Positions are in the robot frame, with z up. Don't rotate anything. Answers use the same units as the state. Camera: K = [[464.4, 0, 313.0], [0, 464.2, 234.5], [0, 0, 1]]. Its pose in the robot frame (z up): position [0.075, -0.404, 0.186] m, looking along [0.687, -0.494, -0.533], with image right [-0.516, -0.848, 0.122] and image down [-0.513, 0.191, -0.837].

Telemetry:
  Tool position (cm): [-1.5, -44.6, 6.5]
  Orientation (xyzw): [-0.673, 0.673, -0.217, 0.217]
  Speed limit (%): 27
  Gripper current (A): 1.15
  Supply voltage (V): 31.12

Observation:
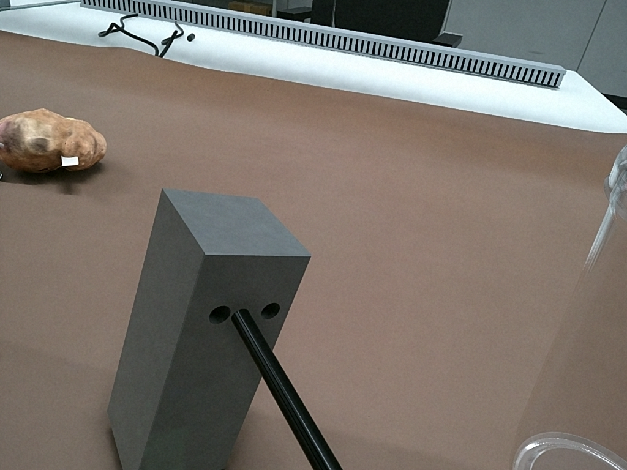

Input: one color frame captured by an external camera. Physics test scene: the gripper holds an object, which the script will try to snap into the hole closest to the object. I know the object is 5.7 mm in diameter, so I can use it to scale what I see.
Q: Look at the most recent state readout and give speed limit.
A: 27%

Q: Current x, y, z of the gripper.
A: [-1.5, -44.6, 6.5]
